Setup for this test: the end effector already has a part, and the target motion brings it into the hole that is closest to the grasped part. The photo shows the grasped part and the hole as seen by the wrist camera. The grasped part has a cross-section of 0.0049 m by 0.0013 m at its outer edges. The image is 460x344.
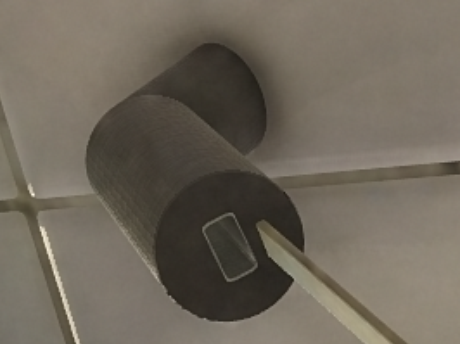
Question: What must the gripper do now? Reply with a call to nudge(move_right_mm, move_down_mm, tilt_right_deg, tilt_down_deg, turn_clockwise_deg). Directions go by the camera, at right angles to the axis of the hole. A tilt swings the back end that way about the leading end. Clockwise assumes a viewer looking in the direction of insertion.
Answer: nudge(-3.2, 2.7, -4, -2, -3)

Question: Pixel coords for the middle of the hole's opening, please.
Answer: (230, 247)

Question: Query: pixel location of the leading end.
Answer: (266, 238)

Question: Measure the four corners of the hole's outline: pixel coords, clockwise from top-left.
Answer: (202, 228), (231, 213), (257, 265), (228, 281)

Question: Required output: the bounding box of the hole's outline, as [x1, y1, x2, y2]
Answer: [202, 213, 257, 281]

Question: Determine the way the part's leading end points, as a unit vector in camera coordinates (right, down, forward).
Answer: [-0.29, -0.12, 0.95]

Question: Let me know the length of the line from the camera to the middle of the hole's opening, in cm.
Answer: 27.7 cm

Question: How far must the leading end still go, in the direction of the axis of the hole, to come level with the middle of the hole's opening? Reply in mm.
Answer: 7 mm

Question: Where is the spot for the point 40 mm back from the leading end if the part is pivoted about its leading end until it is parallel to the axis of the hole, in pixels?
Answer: (351, 322)

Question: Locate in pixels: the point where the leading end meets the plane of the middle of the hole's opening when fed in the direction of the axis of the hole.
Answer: (254, 225)
